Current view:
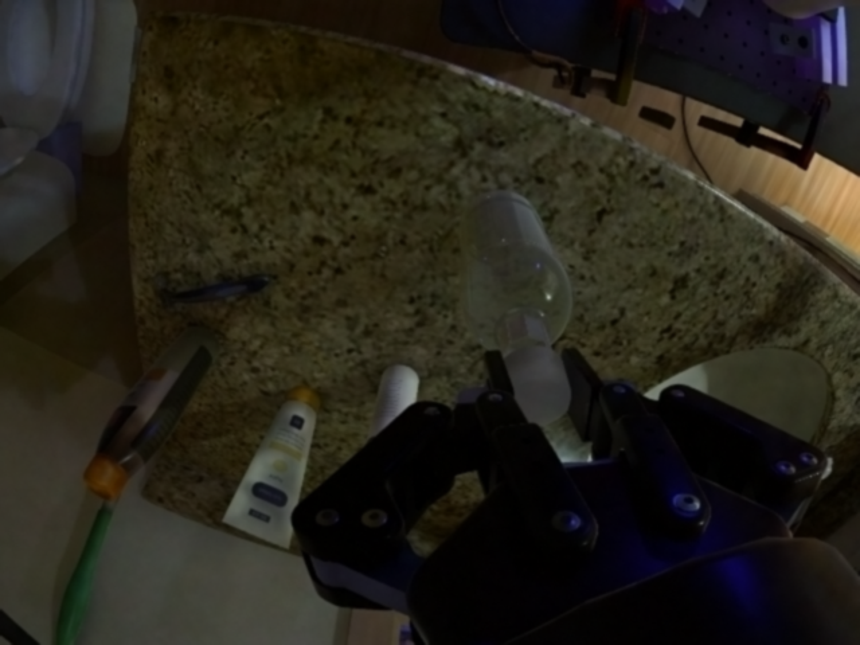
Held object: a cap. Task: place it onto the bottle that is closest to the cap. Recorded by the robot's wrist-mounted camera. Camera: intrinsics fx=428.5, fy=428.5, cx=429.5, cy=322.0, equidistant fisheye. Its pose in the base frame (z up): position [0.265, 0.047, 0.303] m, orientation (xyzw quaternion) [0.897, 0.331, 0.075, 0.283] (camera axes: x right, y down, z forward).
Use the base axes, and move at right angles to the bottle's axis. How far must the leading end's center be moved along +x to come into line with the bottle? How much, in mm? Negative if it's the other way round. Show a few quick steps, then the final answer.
Move right ≈ 0.3 mm, along [0.55, 0.83, 0.00]
Move farther from the camera ≈ 2.0 mm, along [0.83, -0.55, 0.00]
x: 0.3 × 0.55 + 2.0 × 0.83 = 1.8 mm
Answer: 1.8
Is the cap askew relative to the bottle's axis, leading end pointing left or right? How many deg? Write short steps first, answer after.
Leading end at (530, 372)
10 mm back along its center line: (534, 389)
If it were straight, that would be at (533, 388)
The difference has a component of 0.4 px right
At about 2.55 px/mm, that's 0.4 / 2.55 = 0.2 mm
Its rear end leans asin(0.2 / 10) = 1° that way, so its leading end points left
Answer: 1° left
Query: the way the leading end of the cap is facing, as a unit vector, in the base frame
[-0.03, 0.00, -1.00]
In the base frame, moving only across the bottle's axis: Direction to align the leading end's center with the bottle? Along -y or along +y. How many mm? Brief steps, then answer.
Move right ≈ 0.3 mm, along [0.55, 0.83, 0.00]
Move farther from the camera ≈ 2.0 mm, along [0.83, -0.55, 0.00]
y: 0.3 × 0.83 + 2.0 × -0.55 = -0.9 mm
Answer: 0.9 mm -y
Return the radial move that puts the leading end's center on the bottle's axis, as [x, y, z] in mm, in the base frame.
[1.8, -0.9, 0.0]
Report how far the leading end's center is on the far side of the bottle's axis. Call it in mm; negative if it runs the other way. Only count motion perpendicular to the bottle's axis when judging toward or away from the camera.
-2.0
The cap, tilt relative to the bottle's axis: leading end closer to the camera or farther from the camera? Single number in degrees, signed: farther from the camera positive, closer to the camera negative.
-1
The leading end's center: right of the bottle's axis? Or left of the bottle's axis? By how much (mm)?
0.3 mm left
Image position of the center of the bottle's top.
(527, 356)
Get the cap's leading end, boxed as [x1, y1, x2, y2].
[496, 345, 563, 396]
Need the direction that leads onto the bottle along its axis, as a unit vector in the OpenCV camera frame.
[0.05, -0.56, 0.83]
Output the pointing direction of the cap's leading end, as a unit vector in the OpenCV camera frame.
[0.03, -0.57, 0.82]
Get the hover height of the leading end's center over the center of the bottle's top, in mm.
12.9
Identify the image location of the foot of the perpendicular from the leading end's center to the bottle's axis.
(531, 375)
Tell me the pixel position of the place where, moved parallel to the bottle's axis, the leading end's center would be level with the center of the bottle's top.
(526, 352)
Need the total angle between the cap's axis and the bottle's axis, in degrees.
2
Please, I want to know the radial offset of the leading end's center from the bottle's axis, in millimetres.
2.0
